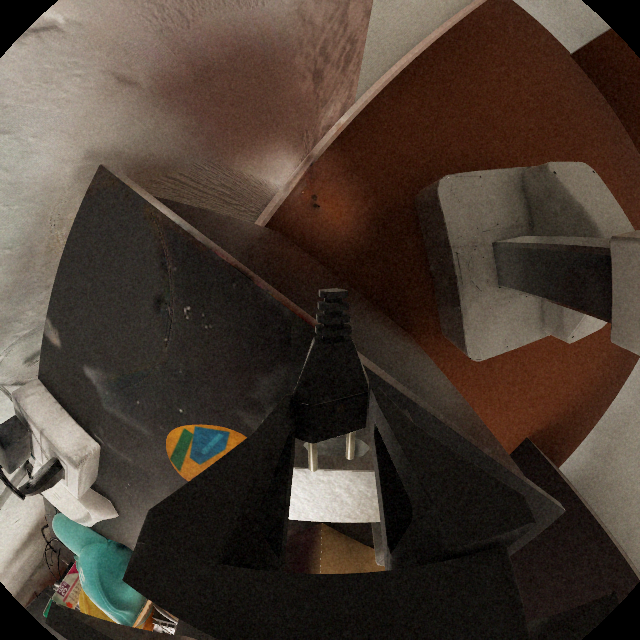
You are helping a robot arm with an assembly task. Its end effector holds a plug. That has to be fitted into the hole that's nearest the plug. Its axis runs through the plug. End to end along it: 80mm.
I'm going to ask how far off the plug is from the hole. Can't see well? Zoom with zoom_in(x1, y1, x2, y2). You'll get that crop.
zoom_in(120, 280, 430, 590)
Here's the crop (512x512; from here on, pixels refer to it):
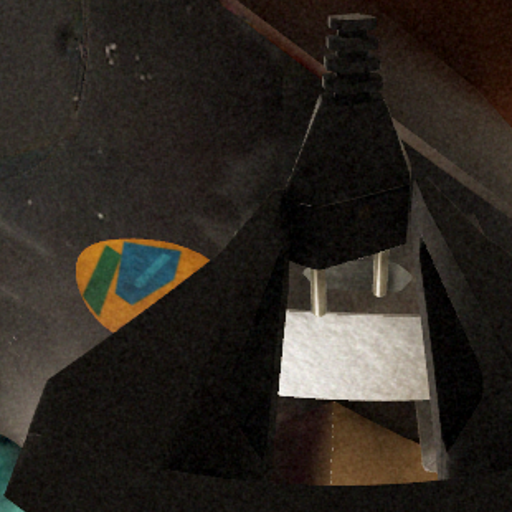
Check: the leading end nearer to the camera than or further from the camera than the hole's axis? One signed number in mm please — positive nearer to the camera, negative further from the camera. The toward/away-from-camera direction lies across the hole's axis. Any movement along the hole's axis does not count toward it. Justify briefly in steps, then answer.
Leading end at (350, 305), hole at (358, 275)
Gap along the axis ≈ 3.4 mm
Pushed straight in, it lands at (349, 313)
Its miss has a component of 38.8 px nearer to the camera
Scale that way ≈ 2.14 px/mm
Offset = 38.8 / 2.14 = 18.1 mm
=> 18.1
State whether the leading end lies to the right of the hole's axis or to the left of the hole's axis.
Left
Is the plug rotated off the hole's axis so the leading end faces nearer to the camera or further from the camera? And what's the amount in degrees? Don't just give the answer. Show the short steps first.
Leading end at (350, 305)
50 mm back along its center line: (351, 145)
If it were straight, that would be at (366, 147)
The difference has a component of 1.5 px further from the camera
At about 1.73 px/mm, that's 1.5 / 1.73 = 0.9 mm
Its back end leans asin(0.9 / 50) = 1° that way, so its leading end points nearer to the camera
=> Nearer, 1°
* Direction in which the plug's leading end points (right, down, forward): [0.01, 0.97, 0.22]
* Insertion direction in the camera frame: [-0.05, 0.97, 0.25]
